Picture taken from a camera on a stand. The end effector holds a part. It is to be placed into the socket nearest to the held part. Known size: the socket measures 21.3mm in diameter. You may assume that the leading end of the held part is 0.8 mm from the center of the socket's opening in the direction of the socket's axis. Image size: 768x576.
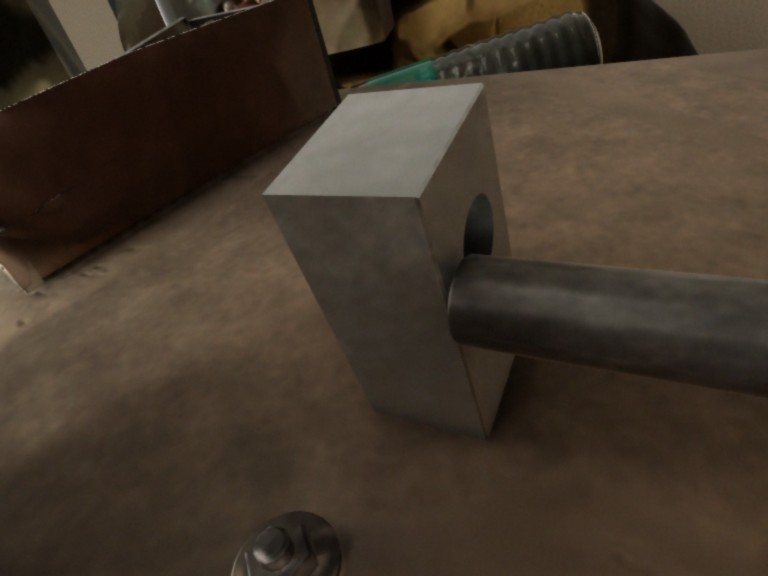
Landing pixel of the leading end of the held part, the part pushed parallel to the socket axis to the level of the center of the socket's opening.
[461, 298]
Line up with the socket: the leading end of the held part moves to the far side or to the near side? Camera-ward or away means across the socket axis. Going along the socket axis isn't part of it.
Far side
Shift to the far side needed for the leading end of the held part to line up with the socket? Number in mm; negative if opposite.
9.0
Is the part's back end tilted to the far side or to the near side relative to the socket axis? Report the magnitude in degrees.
1° to the near side
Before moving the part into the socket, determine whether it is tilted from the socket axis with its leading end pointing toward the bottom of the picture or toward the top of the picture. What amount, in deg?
1° up
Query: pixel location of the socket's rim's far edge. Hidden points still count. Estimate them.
[493, 242]
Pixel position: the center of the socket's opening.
[479, 239]
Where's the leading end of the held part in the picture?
[464, 299]
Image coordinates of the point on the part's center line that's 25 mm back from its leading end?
[584, 315]
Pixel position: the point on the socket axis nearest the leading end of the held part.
[483, 239]
